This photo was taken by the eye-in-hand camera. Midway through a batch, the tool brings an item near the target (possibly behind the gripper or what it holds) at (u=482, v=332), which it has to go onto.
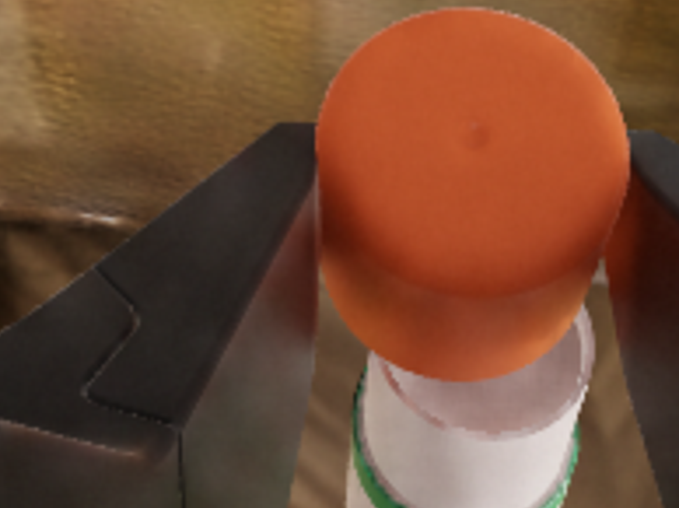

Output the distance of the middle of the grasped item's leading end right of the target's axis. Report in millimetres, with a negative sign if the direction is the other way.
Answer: -4
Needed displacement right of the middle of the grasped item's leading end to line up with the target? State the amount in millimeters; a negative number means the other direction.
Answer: 4
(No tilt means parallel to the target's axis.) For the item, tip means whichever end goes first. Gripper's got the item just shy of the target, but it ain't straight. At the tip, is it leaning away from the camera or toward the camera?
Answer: Away
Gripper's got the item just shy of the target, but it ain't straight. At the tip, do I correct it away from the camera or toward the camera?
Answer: Toward
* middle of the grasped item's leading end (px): [454, 244]
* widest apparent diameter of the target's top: 227 px
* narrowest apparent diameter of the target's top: 198 px
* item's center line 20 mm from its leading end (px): [470, 151]
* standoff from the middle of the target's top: 15 mm
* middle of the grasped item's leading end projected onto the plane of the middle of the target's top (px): [442, 323]
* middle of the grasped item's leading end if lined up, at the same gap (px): [498, 253]
